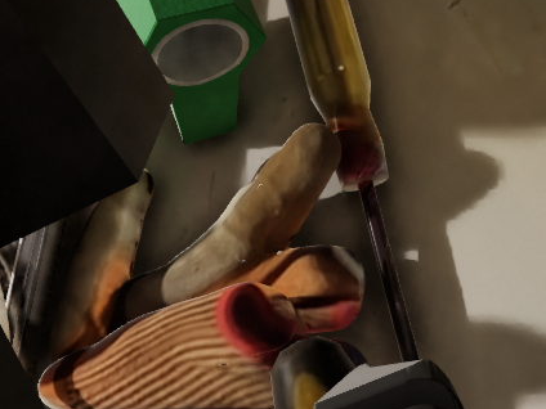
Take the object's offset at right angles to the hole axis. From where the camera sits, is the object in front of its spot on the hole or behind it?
behind
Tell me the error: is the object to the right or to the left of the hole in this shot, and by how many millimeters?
To the left, 3.6 millimeters
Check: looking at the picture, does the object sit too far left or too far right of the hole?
Too far left
